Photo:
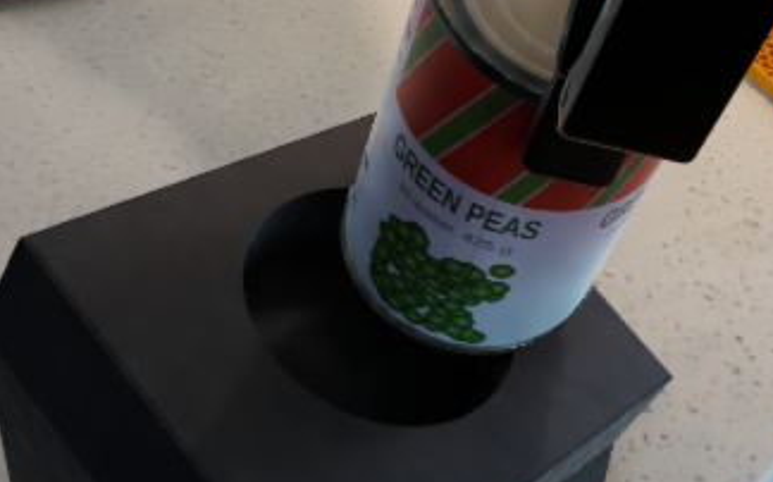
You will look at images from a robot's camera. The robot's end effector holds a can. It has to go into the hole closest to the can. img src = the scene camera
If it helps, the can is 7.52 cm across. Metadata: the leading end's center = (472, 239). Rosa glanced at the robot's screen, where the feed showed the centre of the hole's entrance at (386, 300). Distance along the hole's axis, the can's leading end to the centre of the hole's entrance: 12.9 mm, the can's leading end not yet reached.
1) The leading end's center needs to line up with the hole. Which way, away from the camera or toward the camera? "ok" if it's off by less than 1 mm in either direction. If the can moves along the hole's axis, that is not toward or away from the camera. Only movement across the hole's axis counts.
toward
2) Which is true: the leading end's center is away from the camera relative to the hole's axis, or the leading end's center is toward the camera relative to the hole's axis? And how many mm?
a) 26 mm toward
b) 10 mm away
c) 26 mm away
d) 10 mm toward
c
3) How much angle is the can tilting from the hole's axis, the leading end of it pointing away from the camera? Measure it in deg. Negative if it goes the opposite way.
+13
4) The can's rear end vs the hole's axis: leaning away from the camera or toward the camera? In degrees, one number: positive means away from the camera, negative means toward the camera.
-13
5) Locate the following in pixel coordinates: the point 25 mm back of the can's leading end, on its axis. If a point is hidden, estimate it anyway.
(493, 191)
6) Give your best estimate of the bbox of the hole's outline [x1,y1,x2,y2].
[243, 188, 515, 426]
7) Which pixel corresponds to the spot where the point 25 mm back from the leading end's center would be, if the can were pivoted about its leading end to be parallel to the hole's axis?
(511, 185)
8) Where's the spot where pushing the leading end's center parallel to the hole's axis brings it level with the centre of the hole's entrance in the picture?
(452, 265)
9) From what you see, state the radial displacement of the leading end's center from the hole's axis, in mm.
28 mm
